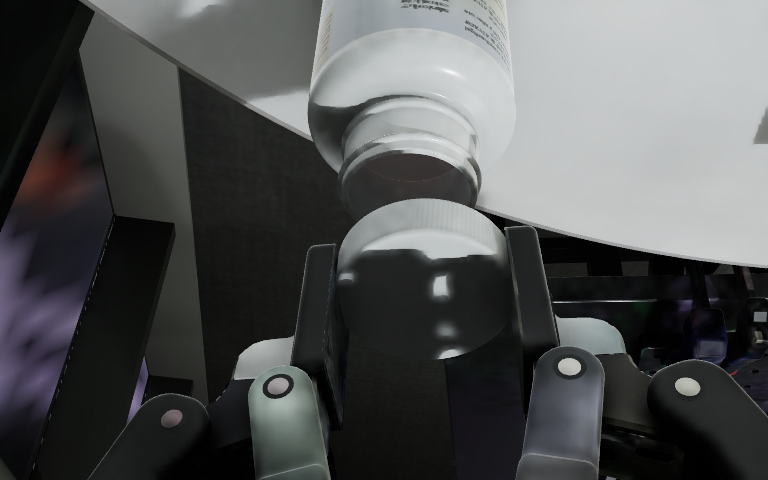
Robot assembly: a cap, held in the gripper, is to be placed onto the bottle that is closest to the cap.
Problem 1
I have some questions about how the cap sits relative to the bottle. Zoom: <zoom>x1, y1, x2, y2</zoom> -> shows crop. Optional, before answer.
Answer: <zoom>230, 50, 570, 390</zoom>
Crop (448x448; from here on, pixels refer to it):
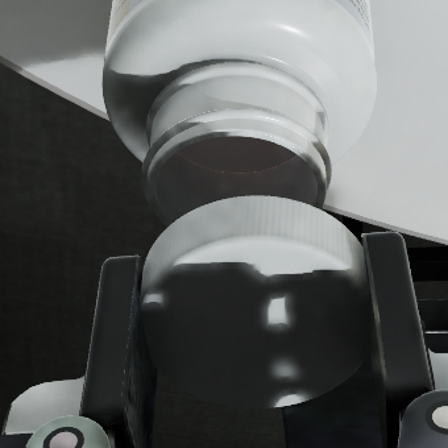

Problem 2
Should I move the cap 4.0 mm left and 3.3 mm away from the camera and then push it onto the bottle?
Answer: No. Swing the cap's back end 12° away from the camera, pivoting on its leading end. Then make that move, and slide it straight on.
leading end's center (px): [256, 286]
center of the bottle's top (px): [236, 194]
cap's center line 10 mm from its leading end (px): [256, 326]
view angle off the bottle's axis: 49°
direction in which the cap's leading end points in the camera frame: [0.04, -0.64, 0.76]

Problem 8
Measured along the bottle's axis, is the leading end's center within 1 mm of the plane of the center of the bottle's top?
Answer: no
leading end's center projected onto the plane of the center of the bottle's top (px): [257, 183]
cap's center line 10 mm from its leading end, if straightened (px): [256, 334]
